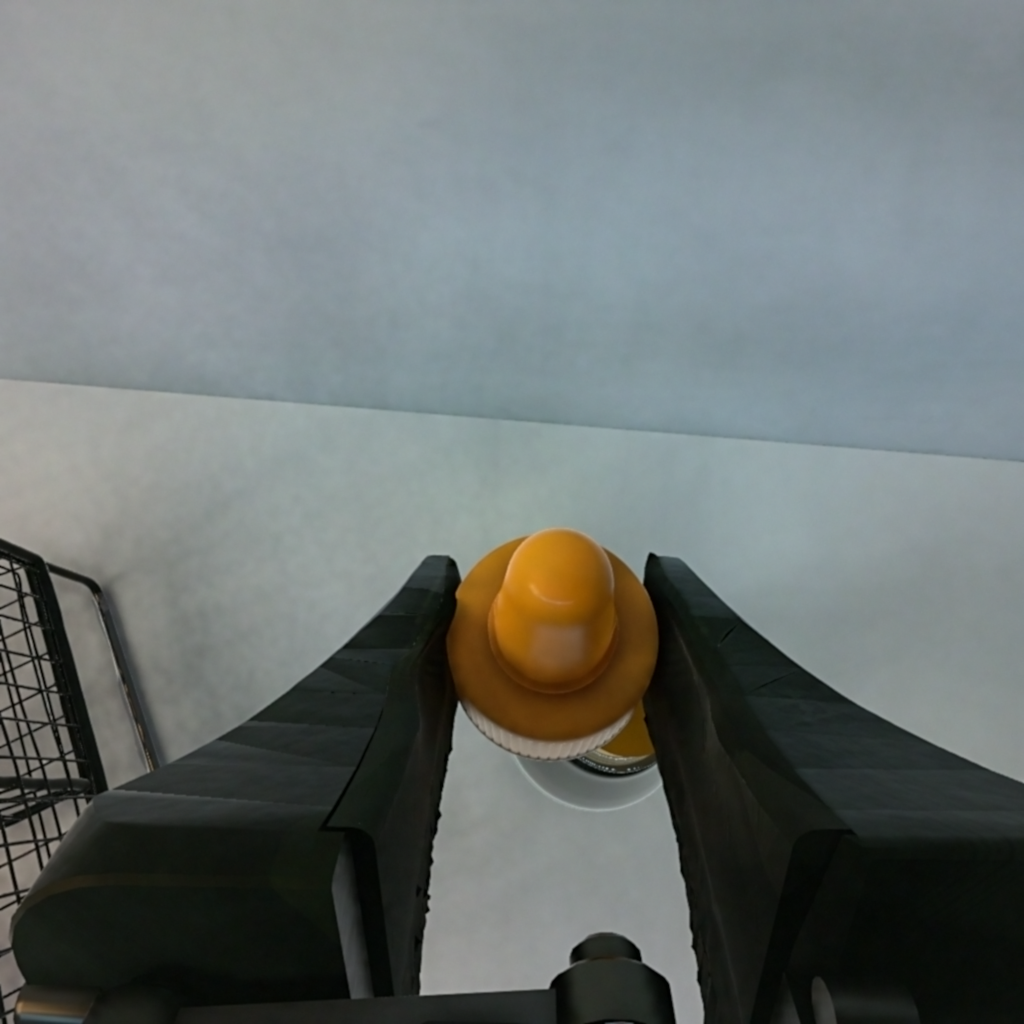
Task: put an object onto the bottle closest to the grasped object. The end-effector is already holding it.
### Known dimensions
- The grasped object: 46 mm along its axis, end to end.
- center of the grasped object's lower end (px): x=547, y=659
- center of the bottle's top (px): x=628, y=692
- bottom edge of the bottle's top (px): x=631, y=757
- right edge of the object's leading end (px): x=644, y=659
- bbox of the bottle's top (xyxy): [567, 631, 688, 757]
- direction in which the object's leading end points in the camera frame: [0.01, 0.40, 0.92]
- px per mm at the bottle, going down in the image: 4.9
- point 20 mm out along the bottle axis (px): x=644, y=684
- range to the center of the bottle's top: 15.5 cm
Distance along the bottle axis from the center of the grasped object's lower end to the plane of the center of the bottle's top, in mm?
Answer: Unclear from nearly end-on: probably 29 to 45 mm. A side view would settle it.
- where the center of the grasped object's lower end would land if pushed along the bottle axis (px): x=541, y=679
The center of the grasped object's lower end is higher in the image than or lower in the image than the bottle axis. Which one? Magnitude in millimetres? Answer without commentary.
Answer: higher, 2.7 mm
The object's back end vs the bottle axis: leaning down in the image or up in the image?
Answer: up
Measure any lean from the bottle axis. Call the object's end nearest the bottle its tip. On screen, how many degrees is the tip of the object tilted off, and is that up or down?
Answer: 5°, down
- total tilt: 5°
